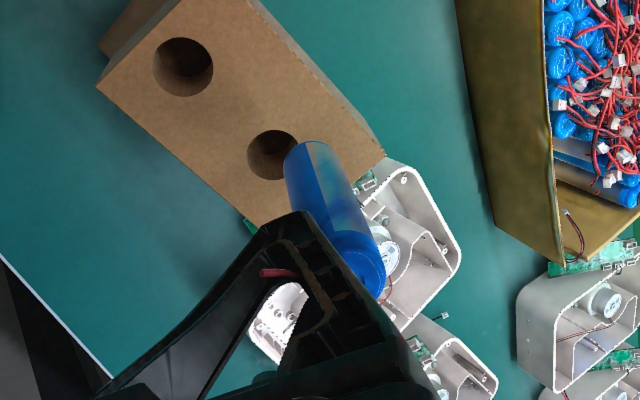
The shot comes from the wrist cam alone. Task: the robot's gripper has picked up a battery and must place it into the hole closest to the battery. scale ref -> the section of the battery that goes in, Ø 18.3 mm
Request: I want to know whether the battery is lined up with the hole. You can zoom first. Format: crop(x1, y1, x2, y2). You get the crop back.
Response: crop(140, 30, 440, 330)
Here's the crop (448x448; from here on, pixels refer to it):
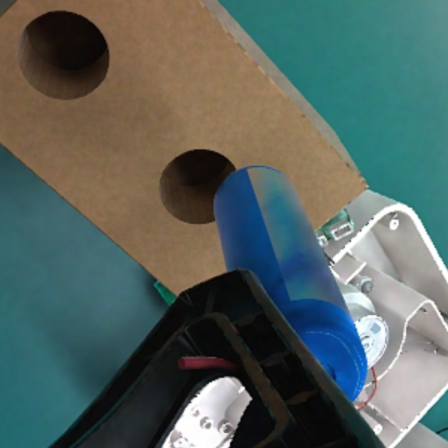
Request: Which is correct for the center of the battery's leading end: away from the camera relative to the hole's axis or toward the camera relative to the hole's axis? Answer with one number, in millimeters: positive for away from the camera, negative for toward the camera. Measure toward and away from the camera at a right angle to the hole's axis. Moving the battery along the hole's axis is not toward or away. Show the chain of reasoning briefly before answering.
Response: Leading end at [254, 202], hole at [200, 187]
Gap along the axis ≈ 25.4 mm
Pushed straight in, it lands at [240, 159]
Its miss has a component of 17.3 px toward the camera
Scale that way ≈ 3.79 px/mm
Offset = 17.3 / 3.79 = 4.6 mm
Answer: -4.6
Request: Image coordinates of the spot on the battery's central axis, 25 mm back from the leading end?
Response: [272, 256]
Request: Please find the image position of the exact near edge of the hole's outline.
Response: [189, 150]
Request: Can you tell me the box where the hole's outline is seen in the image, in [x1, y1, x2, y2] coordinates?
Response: [158, 149, 240, 224]
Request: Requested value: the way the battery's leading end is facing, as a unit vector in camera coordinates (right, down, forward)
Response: [-0.15, -0.46, 0.88]
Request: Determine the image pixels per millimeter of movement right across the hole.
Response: 4.1
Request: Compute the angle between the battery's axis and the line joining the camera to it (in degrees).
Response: 25°
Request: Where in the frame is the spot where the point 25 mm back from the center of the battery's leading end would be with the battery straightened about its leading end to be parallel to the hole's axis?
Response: [272, 257]
